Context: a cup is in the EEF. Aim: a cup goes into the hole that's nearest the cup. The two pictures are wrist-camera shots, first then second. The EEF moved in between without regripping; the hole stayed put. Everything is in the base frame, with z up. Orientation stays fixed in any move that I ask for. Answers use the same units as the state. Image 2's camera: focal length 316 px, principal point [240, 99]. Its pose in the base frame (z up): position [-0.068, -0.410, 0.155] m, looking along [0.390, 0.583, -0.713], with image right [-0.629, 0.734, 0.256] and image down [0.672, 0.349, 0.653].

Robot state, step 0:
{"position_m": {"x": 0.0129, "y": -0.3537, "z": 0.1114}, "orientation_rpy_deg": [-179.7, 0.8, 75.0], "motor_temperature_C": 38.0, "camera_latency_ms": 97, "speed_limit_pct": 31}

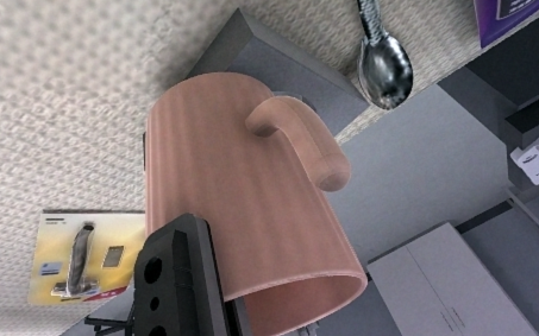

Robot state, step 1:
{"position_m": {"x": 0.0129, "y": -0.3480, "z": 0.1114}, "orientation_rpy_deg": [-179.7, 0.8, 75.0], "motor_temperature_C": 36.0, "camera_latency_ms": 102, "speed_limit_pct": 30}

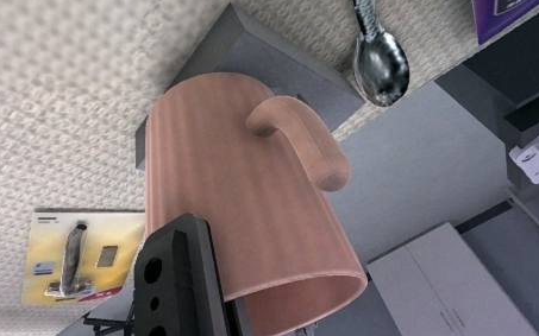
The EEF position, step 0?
{"x": 0.0129, "y": -0.3537, "z": 0.1114}
